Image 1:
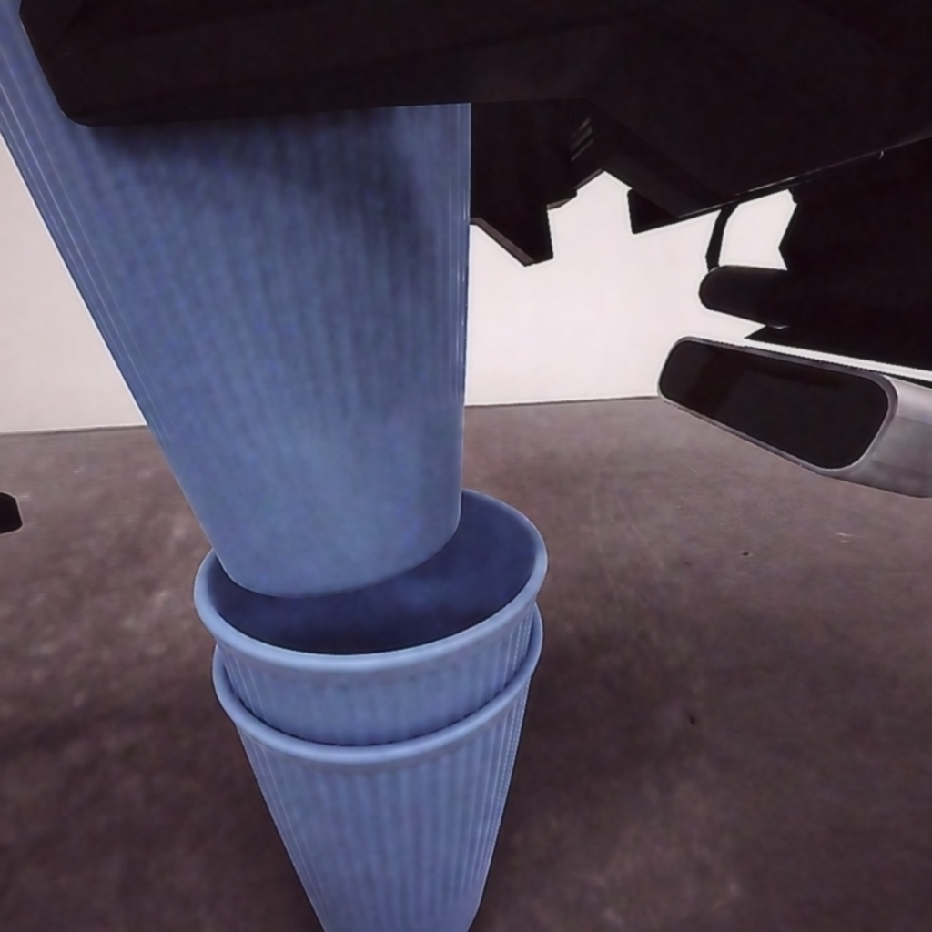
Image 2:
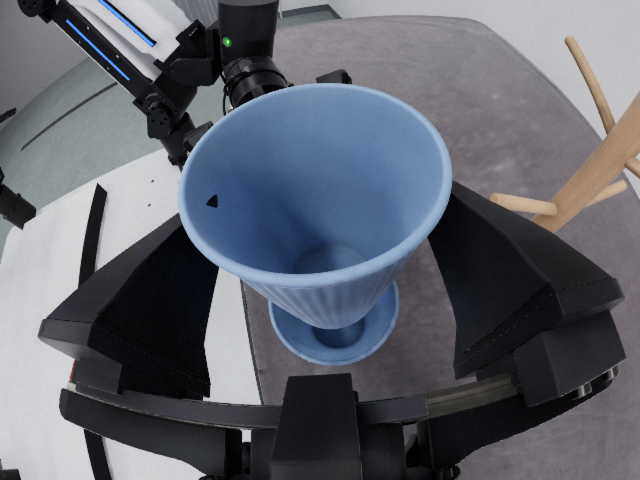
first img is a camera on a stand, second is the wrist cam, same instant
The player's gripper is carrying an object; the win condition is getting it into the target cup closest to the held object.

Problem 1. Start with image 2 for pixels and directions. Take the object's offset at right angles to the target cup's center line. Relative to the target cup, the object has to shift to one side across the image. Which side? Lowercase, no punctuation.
right

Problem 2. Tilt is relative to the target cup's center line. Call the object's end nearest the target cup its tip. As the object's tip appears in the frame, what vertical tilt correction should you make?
Tip tilted up

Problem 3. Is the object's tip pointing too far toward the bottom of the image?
Yes

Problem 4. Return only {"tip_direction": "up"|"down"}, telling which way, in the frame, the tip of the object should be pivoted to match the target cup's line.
{"tip_direction": "up"}

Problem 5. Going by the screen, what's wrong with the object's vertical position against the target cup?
It's high

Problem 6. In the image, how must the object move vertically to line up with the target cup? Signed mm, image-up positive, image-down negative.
-8 mm
